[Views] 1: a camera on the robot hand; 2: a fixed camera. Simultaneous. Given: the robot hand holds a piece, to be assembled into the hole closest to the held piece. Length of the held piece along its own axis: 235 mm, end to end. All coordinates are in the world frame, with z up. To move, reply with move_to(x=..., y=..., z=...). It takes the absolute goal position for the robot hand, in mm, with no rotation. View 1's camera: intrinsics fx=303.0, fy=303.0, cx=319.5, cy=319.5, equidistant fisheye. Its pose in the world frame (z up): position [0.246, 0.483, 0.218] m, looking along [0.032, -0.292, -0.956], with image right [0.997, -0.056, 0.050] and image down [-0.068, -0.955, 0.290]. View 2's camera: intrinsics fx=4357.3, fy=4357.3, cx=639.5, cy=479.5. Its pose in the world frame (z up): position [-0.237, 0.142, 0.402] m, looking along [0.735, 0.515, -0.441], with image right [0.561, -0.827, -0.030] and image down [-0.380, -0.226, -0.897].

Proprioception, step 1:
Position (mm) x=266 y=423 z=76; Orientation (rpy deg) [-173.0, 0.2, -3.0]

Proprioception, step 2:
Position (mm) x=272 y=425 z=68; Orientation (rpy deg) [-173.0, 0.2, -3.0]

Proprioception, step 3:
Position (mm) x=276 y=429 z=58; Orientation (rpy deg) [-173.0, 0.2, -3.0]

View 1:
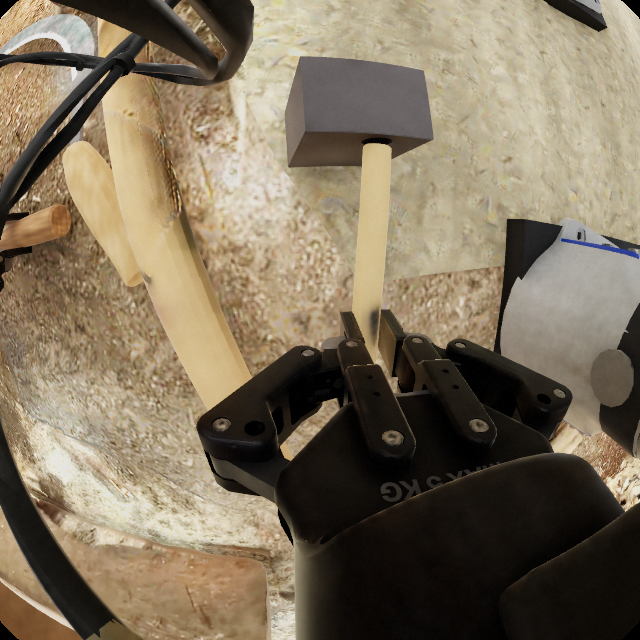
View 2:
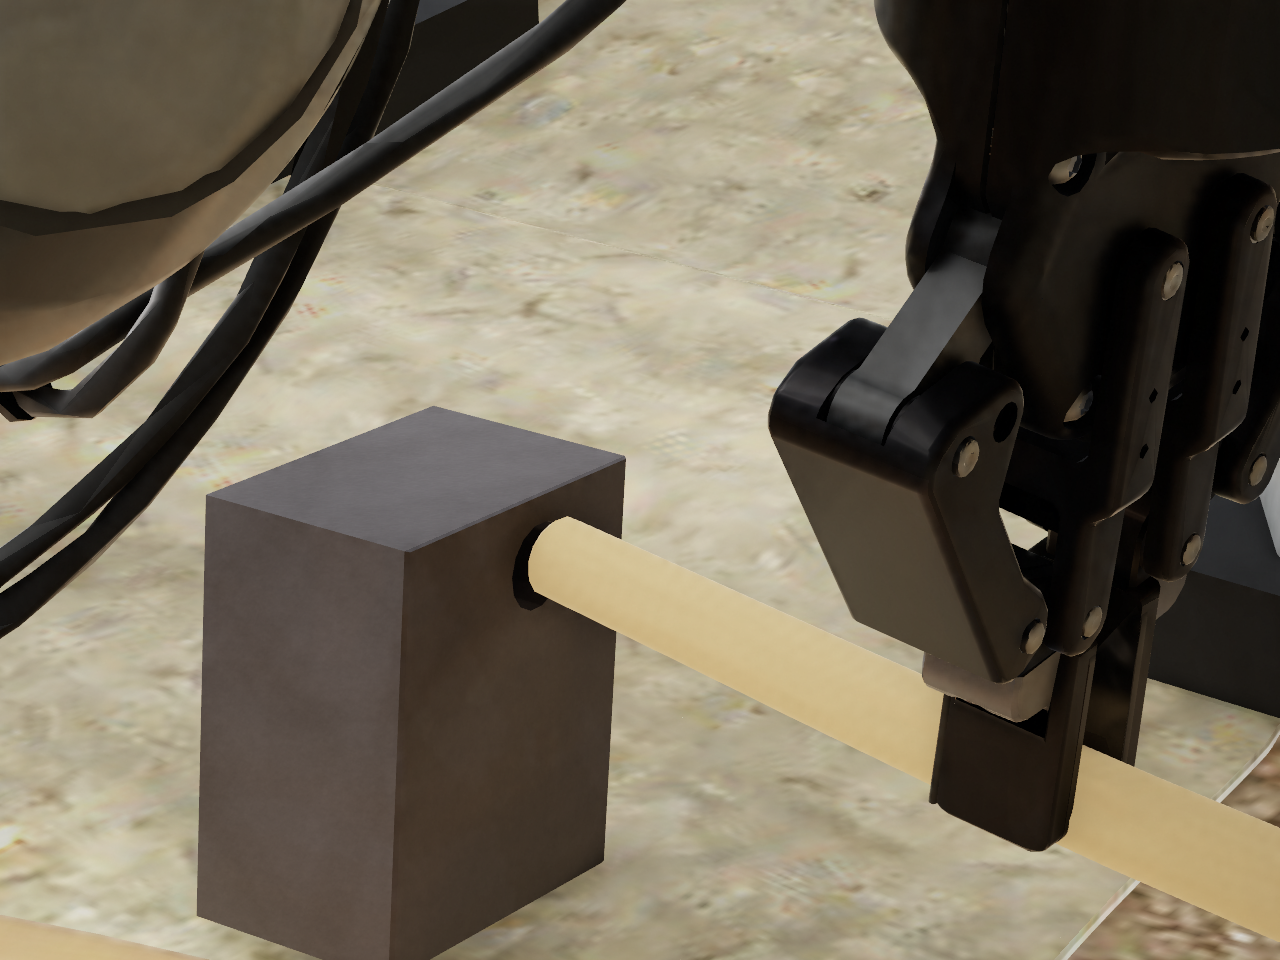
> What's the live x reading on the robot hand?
276

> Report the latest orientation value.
[-173.0, 0.2, -3.0]

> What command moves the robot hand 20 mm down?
move_to(x=276, y=429, z=38)
